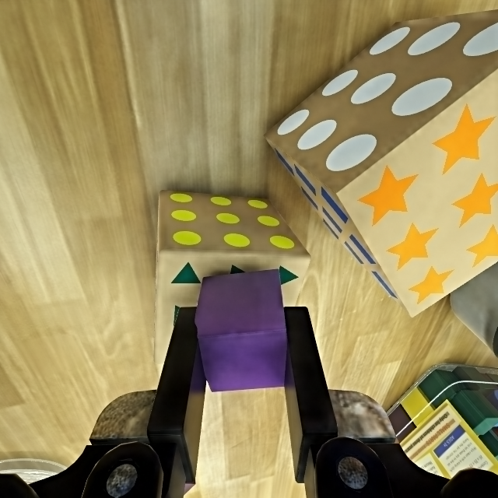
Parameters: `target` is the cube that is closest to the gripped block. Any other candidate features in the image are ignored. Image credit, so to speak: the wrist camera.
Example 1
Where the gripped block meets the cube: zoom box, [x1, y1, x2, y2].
[110, 90, 420, 400]
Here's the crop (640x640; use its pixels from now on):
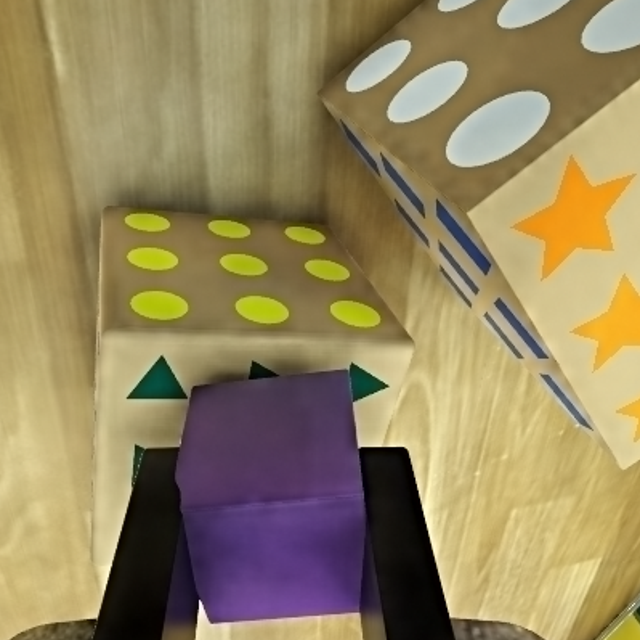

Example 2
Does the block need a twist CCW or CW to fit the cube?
It needs a 19.8° twist CW.

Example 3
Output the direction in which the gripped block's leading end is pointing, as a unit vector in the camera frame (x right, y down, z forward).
[0.01, -0.57, 0.82]

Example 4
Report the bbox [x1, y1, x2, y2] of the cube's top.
[91, 335, 420, 571]

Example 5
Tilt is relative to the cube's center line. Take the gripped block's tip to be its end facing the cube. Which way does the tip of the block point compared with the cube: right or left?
Right

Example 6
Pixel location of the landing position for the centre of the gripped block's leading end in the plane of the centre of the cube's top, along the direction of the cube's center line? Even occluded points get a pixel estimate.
(274, 414)

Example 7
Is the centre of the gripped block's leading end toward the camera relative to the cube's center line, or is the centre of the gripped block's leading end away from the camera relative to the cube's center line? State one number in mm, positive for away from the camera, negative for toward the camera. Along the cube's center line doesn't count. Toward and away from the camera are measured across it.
-9.3

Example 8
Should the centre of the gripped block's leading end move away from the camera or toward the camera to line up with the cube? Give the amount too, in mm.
away, 9.3 mm

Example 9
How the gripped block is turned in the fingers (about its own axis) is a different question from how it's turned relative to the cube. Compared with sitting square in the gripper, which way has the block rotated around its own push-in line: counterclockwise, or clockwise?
It has rotated counterclockwise, by 7.8 degrees.

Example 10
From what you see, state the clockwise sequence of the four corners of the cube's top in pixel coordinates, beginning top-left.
(102, 335), (420, 344), (349, 551), (91, 571)

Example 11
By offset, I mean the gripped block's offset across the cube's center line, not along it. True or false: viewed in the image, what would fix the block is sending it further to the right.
False

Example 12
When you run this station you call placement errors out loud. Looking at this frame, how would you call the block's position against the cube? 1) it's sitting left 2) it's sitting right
2

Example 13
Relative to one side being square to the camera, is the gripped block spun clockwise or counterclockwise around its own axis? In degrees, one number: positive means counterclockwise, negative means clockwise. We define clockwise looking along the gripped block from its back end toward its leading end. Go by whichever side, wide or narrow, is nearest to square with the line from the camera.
9.8

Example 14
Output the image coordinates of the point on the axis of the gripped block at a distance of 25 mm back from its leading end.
(278, 565)

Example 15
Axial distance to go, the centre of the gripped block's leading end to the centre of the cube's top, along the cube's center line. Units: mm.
5.3 mm

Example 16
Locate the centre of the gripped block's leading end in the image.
(281, 434)

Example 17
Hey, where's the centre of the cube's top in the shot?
(248, 463)
